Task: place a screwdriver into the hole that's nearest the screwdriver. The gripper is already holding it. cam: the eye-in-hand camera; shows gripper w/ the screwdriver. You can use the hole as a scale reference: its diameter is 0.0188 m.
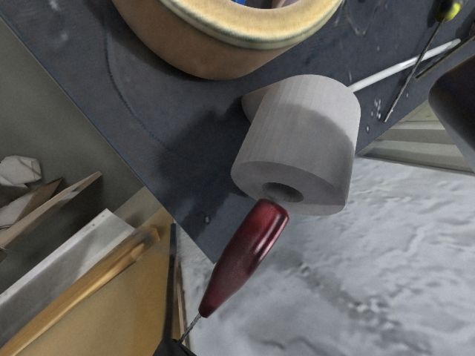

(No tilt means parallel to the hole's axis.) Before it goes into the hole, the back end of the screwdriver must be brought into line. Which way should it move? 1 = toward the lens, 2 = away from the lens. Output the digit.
1
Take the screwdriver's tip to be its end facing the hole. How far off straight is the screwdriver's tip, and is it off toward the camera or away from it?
16°, toward the camera
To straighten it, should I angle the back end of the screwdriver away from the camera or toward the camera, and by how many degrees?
Toward the camera, 16 degrees
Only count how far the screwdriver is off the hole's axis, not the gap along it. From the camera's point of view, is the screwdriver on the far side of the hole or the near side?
The far side
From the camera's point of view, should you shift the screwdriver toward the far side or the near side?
The near side
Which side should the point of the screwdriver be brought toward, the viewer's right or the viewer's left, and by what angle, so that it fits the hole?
The viewer's left, 17°
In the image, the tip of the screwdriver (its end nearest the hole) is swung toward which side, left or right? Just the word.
right
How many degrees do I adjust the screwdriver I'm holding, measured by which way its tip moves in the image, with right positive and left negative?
-17°
